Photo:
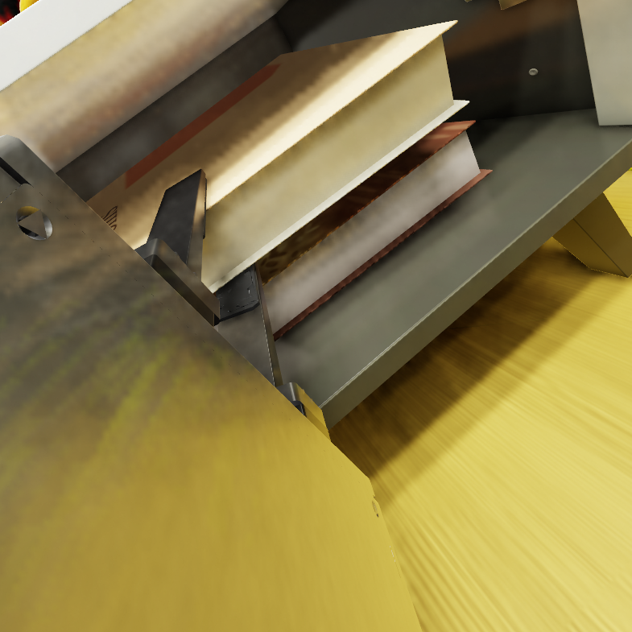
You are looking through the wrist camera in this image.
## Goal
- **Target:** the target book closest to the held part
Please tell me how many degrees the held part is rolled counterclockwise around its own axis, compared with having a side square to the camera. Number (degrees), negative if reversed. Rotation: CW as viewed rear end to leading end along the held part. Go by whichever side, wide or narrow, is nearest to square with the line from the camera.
+3.9

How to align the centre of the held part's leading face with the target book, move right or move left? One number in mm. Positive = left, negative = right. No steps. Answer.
-10.6

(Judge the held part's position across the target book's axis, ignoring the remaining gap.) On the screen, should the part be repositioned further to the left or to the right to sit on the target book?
It should be repositioned further to the right.

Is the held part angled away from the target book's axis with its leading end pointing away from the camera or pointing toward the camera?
away

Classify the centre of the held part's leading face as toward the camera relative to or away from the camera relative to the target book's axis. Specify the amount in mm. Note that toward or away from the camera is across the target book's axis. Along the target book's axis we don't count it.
Unclear from this view: somewhere between 33.0 mm toward and 23.0 mm toward. A closer look or another angle would help.

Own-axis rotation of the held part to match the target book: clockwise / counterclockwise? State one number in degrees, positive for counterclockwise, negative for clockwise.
+3.0
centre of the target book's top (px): (260, 218)
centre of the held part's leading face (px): (227, 193)
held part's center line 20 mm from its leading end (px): (212, 173)
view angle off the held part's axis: 64.7 degrees
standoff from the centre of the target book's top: 42.6 mm
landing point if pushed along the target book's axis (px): (257, 236)
